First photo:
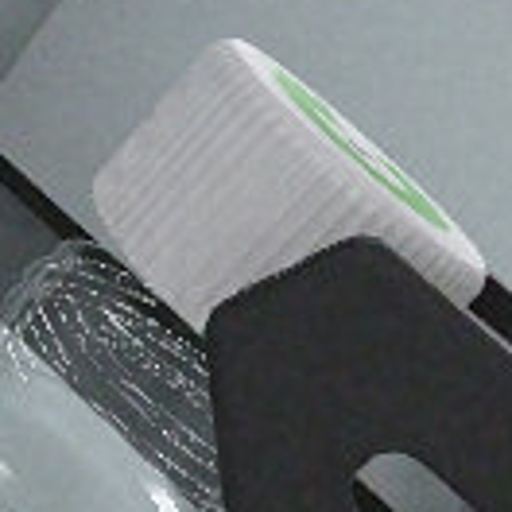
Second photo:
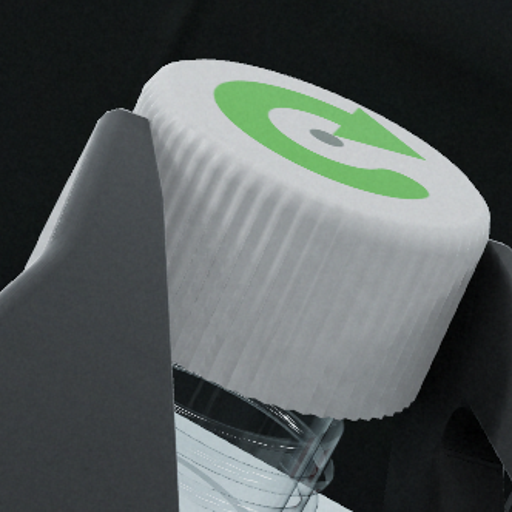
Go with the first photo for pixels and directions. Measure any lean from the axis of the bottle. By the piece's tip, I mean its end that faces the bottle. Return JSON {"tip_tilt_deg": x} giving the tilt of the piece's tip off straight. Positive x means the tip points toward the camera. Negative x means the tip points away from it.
{"tip_tilt_deg": -3.9}
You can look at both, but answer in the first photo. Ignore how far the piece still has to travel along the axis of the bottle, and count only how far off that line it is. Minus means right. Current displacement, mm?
-0.7 mm
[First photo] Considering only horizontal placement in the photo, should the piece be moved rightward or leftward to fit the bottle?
It should be moved leftward.
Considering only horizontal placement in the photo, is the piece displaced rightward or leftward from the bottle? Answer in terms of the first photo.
It's displaced rightward.
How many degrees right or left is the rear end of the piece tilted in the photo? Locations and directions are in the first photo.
2.8° right.
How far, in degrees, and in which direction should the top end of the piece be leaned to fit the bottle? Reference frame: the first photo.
2.8° to the left
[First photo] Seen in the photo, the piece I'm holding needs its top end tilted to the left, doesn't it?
Yes
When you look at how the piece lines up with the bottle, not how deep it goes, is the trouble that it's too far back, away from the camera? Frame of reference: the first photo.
Yes
